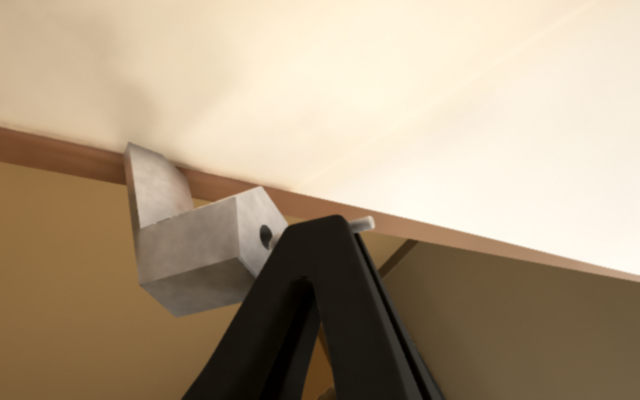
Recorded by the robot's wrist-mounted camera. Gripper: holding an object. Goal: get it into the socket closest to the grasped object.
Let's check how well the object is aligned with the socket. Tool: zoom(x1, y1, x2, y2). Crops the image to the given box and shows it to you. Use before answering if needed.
zoom(200, 180, 400, 380)
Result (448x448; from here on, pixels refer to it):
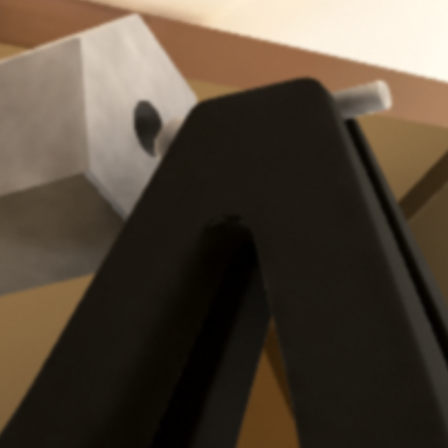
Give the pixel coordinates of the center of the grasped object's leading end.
[163, 149]
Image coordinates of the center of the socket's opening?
[149, 128]
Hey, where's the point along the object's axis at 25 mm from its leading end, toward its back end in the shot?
[377, 98]
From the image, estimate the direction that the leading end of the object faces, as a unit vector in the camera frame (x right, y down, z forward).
[-0.86, 0.24, 0.44]
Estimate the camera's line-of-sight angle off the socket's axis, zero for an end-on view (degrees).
62 degrees
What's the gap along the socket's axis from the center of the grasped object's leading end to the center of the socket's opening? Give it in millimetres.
3 mm
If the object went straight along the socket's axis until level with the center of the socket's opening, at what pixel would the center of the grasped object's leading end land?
[138, 156]
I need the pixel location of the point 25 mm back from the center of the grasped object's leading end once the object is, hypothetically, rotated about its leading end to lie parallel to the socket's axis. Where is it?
[383, 87]
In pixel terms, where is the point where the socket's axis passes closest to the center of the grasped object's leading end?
[174, 121]
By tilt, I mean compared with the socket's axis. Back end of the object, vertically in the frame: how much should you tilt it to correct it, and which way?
2°, up
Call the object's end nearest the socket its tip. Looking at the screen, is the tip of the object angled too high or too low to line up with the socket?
Too high
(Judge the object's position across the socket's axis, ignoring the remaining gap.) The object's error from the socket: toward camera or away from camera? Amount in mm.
Toward camera, 4 mm.
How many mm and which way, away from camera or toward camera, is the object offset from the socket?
4 mm toward the camera.
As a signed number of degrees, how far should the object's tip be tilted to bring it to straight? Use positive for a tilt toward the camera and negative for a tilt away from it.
+6°
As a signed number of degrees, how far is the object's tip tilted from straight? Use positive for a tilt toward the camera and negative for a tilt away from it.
-6°
